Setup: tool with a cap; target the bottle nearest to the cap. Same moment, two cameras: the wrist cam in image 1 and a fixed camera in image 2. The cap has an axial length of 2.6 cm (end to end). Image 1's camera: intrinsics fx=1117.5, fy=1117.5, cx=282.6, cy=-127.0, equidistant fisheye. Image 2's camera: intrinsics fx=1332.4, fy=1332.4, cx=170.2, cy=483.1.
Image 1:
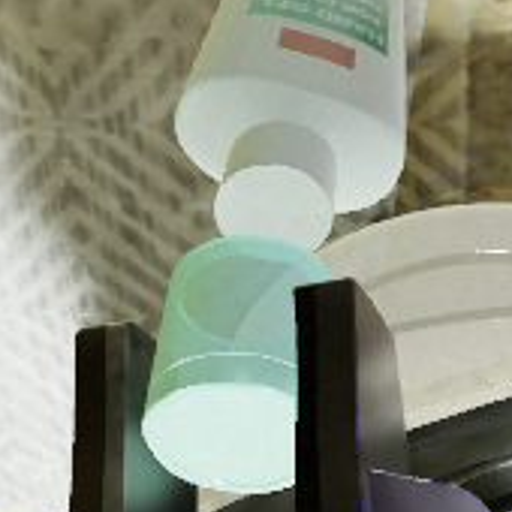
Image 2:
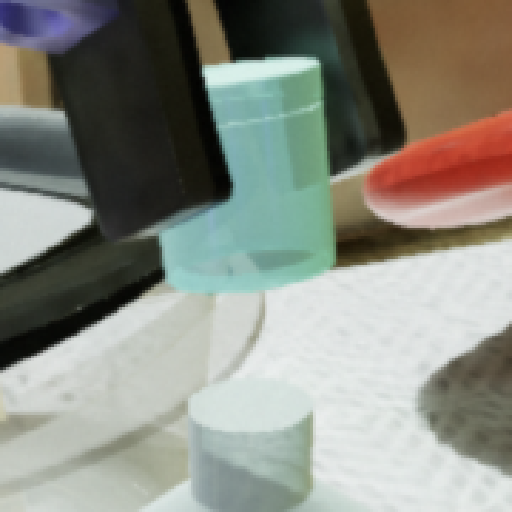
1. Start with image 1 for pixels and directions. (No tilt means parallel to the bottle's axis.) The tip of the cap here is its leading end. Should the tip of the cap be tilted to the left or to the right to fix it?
The tip should be tilted to the right.
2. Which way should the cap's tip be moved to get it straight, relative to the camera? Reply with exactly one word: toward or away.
away
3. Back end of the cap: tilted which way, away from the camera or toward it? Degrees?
Away from the camera, 7°
